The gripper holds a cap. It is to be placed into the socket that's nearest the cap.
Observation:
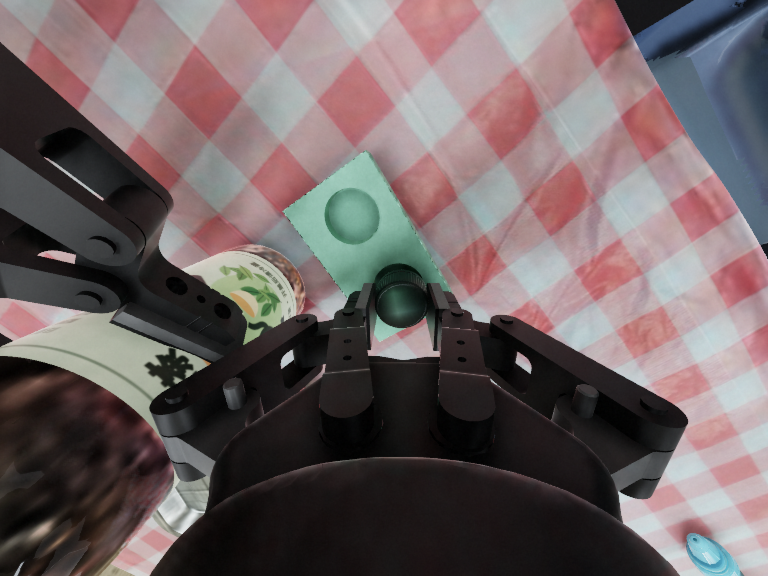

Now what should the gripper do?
Tilt the cap's back end 3 deg toward the camera, pivoting on its leading end. Move the cap 1.7 mm left and 1.9 mm toward the camera. Then slide it straight in.
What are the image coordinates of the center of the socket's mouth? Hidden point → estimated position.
[398, 287]
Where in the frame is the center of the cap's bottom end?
[401, 292]
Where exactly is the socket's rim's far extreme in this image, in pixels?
[398, 310]
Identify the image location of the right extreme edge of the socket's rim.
[424, 287]
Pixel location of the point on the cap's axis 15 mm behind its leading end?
[401, 304]
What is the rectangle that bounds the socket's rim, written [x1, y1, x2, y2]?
[373, 263, 424, 310]
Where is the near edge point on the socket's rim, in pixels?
[398, 263]
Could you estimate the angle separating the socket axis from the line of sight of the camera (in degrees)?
22 deg
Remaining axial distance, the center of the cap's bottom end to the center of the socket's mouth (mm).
3.0 mm
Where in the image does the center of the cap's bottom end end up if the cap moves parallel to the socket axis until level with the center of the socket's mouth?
[401, 290]
